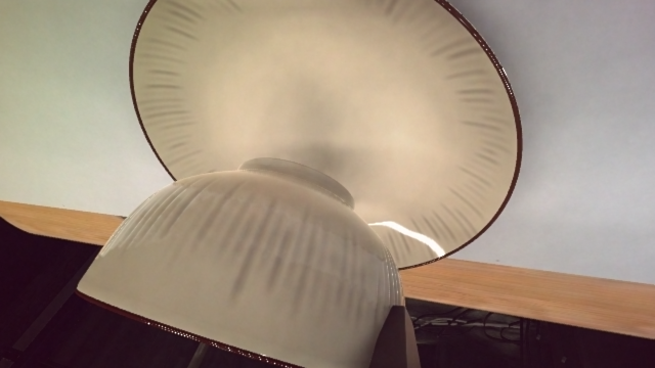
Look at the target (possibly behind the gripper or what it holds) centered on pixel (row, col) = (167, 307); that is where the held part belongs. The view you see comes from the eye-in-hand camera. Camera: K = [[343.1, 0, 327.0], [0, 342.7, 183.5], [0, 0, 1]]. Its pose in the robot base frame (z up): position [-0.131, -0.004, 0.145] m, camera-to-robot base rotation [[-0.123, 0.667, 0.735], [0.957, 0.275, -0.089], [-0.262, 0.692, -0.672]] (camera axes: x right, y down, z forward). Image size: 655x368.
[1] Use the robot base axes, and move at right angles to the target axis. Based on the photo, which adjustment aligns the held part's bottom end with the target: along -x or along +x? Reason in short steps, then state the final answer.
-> Move right ≈ 0.1 mm, along [0.22, 0.98, 0.00]
Move to the far side ≈ -1.3 mm, along [0.98, -0.22, 0.00]
x: 0.1 × 0.22 + -1.3 × 0.98 = -1.3 mm
Answer: -x

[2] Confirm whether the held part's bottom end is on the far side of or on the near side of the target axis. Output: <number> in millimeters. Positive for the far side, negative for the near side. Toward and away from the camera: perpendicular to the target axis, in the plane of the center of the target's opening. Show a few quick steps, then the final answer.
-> Leading end at [297, 189], target at [307, 167]
Gap along the axis ≈ 13.8 mm
Pushed straight in, it lands at [306, 168]
Its miss has a component of 1.9 px to the far side
Scale that way ≈ 1.43 px/mm
Offset = 1.9 / 1.43 = 1.3 mm
Answer: 1.3

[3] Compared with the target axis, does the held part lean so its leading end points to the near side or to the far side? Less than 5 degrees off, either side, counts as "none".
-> near side

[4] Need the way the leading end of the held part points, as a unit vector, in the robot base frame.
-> [-0.32, -0.01, -0.95]

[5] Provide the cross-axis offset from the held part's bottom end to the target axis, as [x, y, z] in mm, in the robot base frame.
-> [-1.3, 0.4, 0.0]

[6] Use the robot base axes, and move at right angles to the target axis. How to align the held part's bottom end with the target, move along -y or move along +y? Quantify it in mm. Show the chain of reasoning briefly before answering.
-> Move right ≈ 0.1 mm, along [0.22, 0.98, 0.00]
Move to the far side ≈ -1.3 mm, along [0.98, -0.22, 0.00]
y: 0.1 × 0.98 + -1.3 × -0.22 = 0.4 mm
Answer: +y, 0.4 mm
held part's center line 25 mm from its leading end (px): [279, 240]
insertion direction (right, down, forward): [0.26, -0.69, 0.67]
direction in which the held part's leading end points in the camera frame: [0.27, -0.87, 0.40]
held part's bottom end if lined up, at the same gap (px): [298, 187]
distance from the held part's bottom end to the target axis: 1.3 mm
